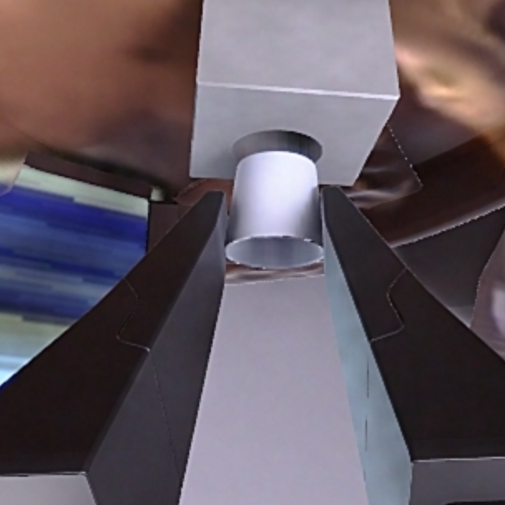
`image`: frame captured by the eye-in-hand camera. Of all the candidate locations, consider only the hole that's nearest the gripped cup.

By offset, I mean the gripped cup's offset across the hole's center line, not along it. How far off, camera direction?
4 mm too close to the camera.

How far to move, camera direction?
4 mm away from the camera.

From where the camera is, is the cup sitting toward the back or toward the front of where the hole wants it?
front
